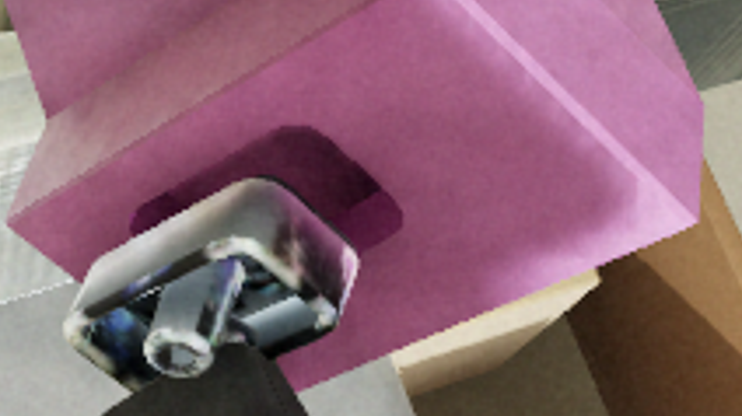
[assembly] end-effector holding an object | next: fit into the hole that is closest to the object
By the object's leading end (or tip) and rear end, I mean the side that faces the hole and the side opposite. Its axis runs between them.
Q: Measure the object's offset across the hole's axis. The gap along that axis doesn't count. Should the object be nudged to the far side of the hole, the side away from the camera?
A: Yes

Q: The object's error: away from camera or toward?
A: Toward the camera.

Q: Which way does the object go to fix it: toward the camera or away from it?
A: Away from the camera, 2 mm.

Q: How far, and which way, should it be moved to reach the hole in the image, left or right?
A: 2 mm right

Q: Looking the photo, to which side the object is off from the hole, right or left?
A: Left

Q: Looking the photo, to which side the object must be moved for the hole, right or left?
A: Right
